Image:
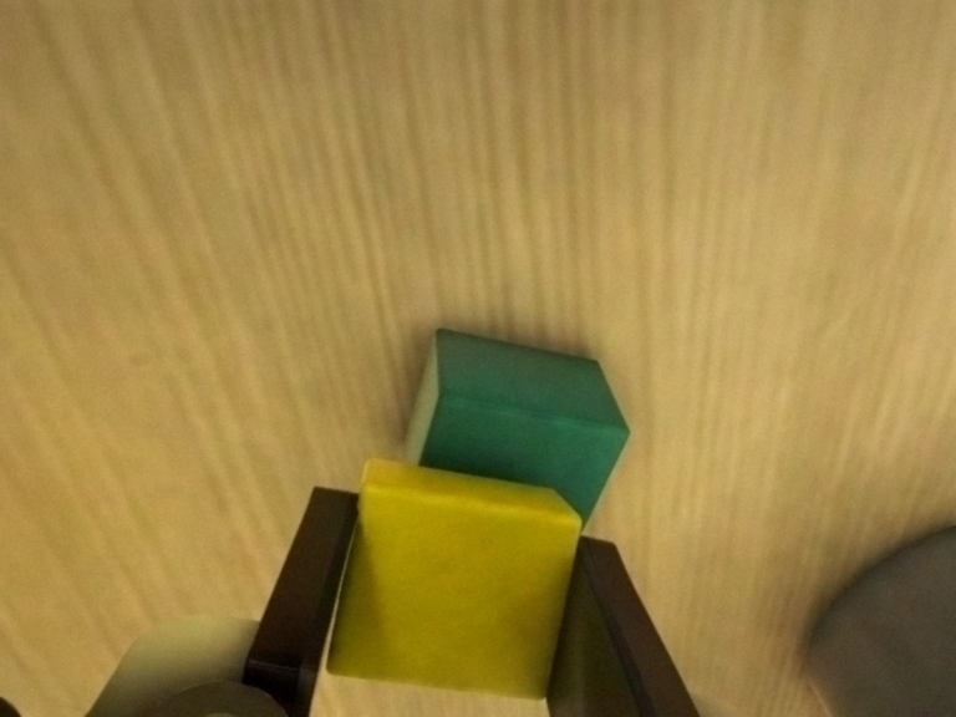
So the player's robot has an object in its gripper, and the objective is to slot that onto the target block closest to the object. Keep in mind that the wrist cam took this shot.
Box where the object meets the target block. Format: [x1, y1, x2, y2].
[60, 147, 630, 717]
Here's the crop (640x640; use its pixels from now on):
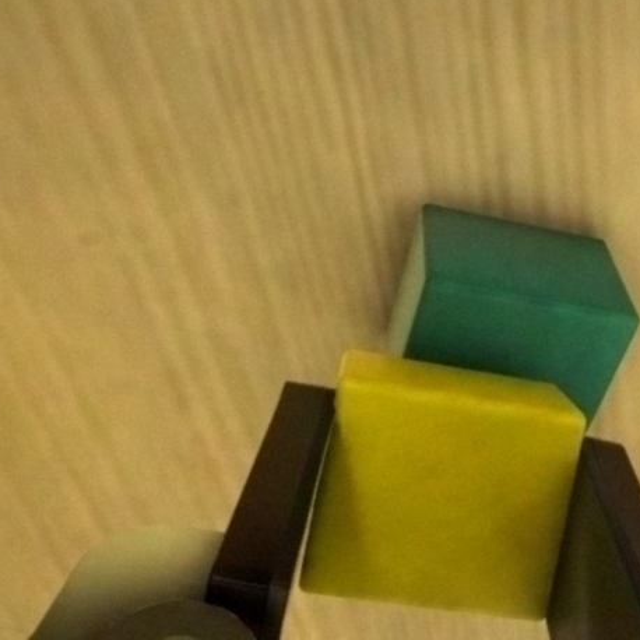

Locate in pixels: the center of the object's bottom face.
(435, 456)

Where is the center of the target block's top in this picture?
(507, 380)

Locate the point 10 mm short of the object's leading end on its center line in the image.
(441, 482)

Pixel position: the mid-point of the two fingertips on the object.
(440, 459)

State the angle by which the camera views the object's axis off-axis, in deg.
20

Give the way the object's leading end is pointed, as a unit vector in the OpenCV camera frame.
[-0.13, -0.05, 0.99]

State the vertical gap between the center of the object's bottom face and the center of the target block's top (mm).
10.3

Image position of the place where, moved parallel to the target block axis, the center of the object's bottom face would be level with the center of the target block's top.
(432, 407)

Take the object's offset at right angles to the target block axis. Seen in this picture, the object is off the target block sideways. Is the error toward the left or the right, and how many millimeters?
Toward the left, 12.4 mm

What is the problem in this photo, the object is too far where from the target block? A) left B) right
A

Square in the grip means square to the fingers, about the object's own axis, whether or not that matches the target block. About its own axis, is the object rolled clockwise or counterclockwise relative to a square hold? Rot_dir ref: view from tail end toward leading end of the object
Counterclockwise

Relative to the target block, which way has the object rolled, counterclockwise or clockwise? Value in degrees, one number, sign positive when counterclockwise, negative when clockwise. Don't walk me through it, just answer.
1

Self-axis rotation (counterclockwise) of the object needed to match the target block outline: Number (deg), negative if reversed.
-1

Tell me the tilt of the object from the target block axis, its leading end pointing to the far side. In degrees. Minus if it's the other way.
27

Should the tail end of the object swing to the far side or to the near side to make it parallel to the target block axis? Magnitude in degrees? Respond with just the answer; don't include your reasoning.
27 degrees to the far side

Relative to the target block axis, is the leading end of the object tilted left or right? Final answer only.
Left

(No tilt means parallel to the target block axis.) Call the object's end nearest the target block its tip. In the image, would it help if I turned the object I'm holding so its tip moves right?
Yes

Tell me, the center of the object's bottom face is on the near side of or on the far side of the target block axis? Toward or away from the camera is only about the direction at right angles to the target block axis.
Far side

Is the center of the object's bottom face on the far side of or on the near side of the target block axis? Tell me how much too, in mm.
3.9 mm to the far side
